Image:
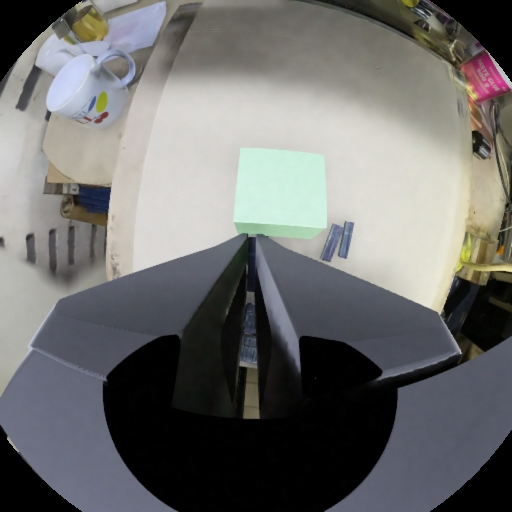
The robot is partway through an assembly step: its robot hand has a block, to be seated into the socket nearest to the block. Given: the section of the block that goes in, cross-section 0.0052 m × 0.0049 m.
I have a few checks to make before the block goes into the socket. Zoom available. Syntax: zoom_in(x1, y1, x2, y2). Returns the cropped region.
zoom_in(200, 200, 320, 320)
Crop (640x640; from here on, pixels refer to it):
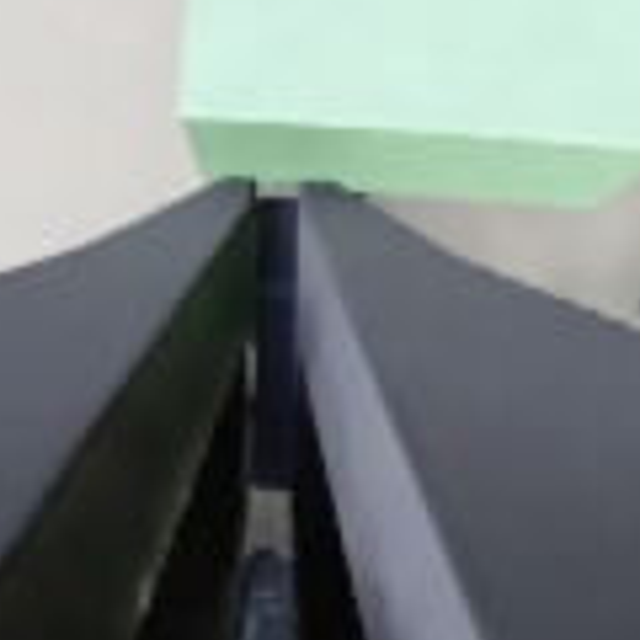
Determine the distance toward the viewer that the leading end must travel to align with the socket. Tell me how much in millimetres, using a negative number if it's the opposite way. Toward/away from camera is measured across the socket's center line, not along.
-3
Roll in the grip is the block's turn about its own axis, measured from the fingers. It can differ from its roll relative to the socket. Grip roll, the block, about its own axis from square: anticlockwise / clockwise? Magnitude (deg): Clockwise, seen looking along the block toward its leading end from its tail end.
Hard to tell from this view: somewhere between 8° clockwise and 31° anticlockwise. I'd look again from closer, or from another side.
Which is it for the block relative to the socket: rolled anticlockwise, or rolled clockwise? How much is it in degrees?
Can't tell exactly from this view: somewhere between 33° clockwise and 6° anticlockwise. I'd look again from closer, or from another side.
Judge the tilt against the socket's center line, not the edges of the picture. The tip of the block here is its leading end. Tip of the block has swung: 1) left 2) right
1
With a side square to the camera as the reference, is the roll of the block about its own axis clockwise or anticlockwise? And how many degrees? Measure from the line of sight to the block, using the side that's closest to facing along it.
Can't tell exactly from this view: somewhere between 29° clockwise and 11° anticlockwise. A closer look or another angle would help.
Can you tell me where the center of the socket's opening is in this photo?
(281, 172)
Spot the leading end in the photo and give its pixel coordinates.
(277, 203)
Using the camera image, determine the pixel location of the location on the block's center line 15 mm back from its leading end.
(285, 386)
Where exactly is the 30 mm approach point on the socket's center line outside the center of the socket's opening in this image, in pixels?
(259, 529)
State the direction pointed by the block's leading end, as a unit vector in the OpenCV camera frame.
[-0.04, -0.99, 0.12]
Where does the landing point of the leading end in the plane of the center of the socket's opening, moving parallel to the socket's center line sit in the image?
(280, 165)
